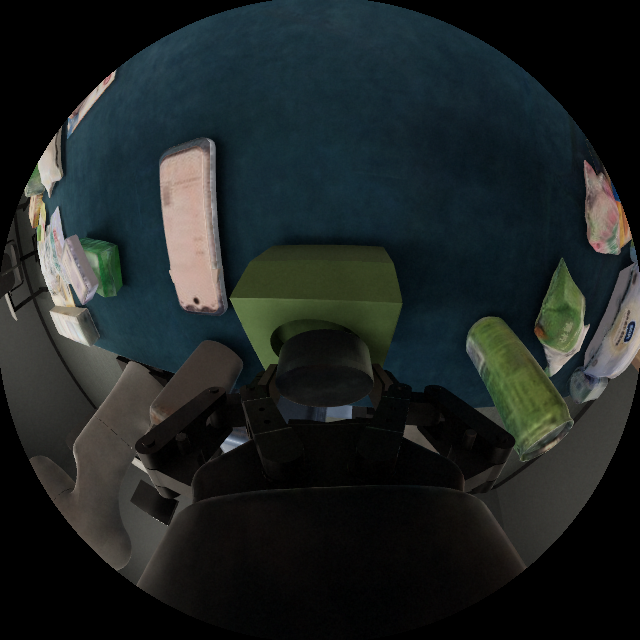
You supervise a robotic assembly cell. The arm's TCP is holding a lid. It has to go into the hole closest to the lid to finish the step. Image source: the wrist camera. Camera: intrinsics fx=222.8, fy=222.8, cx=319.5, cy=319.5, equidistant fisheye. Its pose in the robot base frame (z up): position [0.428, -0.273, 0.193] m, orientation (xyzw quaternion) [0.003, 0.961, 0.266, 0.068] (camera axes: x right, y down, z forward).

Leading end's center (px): x=324, y=358
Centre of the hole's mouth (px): x=317, y=350
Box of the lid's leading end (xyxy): [279, 328, 369, 379]
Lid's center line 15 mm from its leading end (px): x=324, y=377
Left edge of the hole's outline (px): x=270, y=344
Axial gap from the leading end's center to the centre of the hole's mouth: 6.0 mm
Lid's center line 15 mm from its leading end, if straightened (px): x=322, y=377
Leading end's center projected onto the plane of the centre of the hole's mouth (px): x=325, y=350
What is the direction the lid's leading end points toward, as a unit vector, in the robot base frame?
[0.11, -0.27, -0.96]
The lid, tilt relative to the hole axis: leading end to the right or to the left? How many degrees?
6° left
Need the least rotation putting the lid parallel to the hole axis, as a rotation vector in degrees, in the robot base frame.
[-2, 6, -2]
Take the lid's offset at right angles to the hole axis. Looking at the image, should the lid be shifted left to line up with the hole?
Yes
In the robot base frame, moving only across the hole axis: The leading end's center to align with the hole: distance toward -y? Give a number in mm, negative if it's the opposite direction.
-0.3
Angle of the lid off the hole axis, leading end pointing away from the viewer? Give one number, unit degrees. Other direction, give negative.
3
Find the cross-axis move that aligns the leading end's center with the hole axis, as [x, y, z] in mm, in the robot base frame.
[5.9, 0.3, -0.1]
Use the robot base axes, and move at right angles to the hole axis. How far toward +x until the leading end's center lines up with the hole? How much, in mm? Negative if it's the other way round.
5.9
